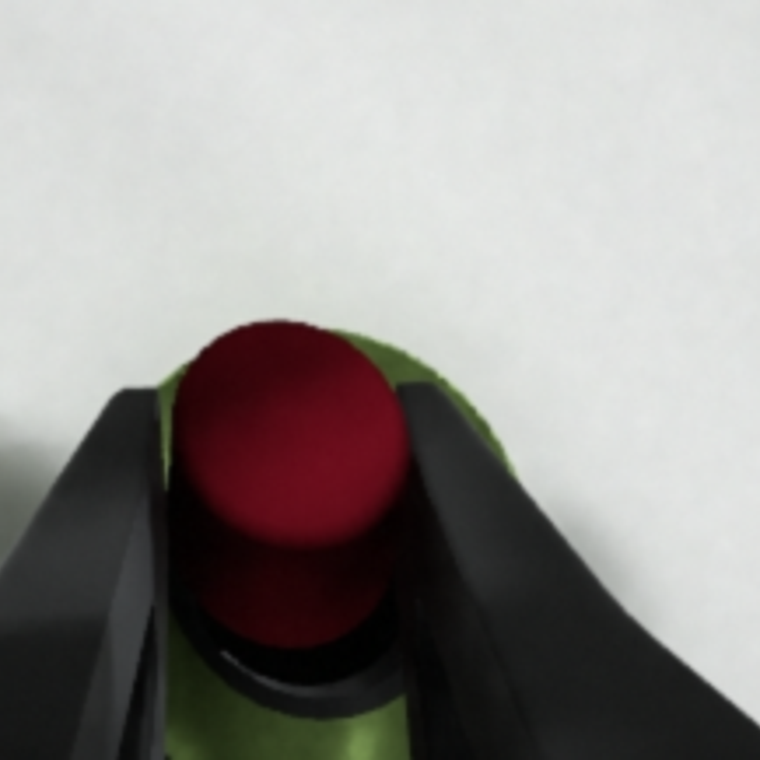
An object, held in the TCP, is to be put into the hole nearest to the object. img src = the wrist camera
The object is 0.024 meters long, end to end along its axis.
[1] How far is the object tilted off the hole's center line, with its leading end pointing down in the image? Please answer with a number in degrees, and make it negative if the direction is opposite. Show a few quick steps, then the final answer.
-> Leading end at (280, 527)
20 mm back along its center line: (310, 442)
If it were straight, that would be at (299, 515)
The difference has a component of 73.1 px up in the image
At about 16.14 px/mm, that's 73.1 / 16.14 = 4.5 mm
Its tail end leans asin(4.5 / 20) = 13° that way, so its leading end points down in the image
Answer: 13
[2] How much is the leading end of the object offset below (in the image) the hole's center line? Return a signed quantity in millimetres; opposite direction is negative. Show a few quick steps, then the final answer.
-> Leading end at (280, 527), hole at (309, 555)
Gap along the axis ≈ 5.4 mm
Pushed straight in, it lands at (276, 529)
Its miss has a component of 25.4 px up in the image
Scale that way ≈ 13.23 px/mm
Offset = 25.4 / 13.23 = 1.9 mm
Answer: -1.9
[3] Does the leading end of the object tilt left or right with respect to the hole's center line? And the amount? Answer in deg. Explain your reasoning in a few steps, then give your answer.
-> Leading end at (280, 527)
20 mm back along its center line: (310, 442)
If it were straight, that would be at (299, 515)
The difference has a component of 13.1 px right
At about 15.53 px/mm, that's 13.1 / 15.53 = 0.8 mm
Its tail end leans asin(0.8 / 20) = 2° that way, so its leading end points left
Answer: 2° left
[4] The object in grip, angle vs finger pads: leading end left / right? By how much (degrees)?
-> 5° left
